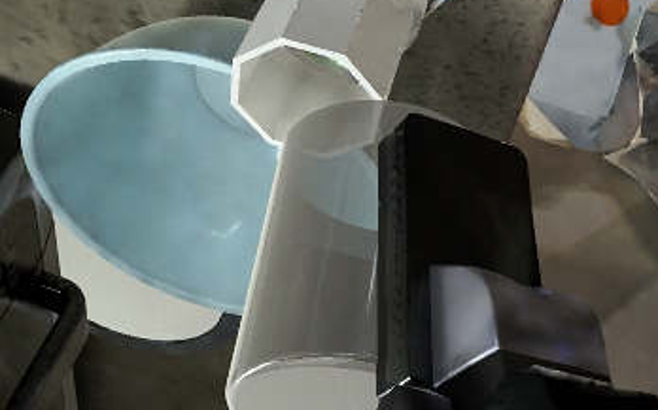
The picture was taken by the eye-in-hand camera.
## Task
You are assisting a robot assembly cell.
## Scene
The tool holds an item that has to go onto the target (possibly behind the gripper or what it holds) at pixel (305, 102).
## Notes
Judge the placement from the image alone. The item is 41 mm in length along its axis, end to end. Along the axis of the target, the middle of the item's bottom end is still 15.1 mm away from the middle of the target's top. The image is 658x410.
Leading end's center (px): (386, 173)
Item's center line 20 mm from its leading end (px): (370, 281)
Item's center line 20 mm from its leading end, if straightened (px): (357, 274)
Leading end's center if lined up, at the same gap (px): (279, 162)
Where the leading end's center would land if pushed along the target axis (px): (405, 110)

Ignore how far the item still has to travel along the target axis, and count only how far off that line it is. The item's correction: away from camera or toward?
Away from the camera.

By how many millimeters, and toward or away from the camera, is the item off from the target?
6.6 mm toward the camera.

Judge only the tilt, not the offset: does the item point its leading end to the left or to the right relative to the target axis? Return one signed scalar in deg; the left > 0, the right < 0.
6

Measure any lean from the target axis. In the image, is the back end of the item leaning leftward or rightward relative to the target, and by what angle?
Rightward, 6°
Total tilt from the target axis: 7°
